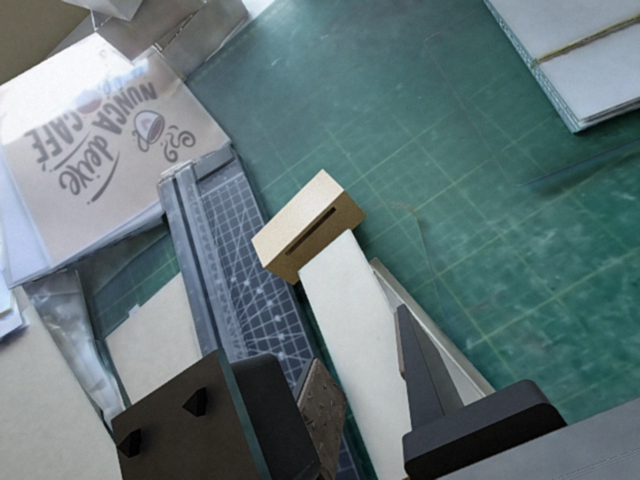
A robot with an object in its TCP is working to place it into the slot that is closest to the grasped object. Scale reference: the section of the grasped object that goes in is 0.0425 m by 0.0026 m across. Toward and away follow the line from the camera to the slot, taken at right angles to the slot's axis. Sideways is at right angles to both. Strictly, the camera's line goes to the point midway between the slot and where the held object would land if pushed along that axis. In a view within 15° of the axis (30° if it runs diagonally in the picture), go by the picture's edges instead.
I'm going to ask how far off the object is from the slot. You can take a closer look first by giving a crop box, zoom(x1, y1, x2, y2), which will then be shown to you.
zoom(180, 110, 540, 470)
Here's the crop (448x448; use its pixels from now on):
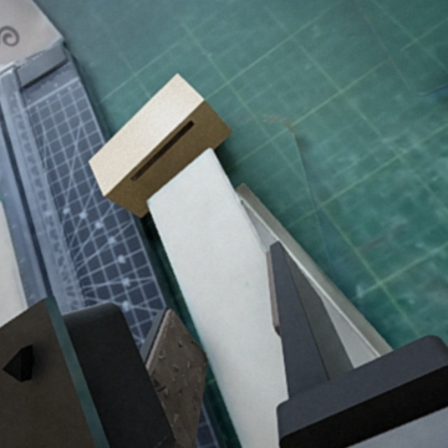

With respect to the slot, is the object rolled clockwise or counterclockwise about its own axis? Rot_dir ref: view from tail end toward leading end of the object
Counterclockwise

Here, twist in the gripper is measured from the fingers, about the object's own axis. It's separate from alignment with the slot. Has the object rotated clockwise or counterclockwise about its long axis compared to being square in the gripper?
Counterclockwise

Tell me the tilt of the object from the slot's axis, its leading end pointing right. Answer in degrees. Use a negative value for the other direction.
+8.7

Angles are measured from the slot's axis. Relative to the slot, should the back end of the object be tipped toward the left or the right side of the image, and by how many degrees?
Toward the right side, 8.7 degrees

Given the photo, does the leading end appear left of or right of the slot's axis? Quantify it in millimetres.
Left, 0.6 mm

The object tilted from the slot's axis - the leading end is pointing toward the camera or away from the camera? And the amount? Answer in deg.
Toward, 12.2°

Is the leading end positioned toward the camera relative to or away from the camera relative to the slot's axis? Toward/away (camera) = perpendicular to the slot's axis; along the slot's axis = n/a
Toward
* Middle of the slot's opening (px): [162, 151]
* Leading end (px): [177, 175]
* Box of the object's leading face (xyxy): [148, 145, 208, 201]
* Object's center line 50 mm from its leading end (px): [222, 273]
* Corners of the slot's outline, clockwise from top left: [129, 178], [190, 119], [195, 124], [134, 181]
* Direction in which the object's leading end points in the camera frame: [-0.35, -0.75, 0.56]
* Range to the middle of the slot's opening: 19.7 cm

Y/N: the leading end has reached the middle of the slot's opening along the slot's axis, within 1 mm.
No
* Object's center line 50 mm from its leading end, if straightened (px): [232, 254]
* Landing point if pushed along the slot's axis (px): [158, 148]
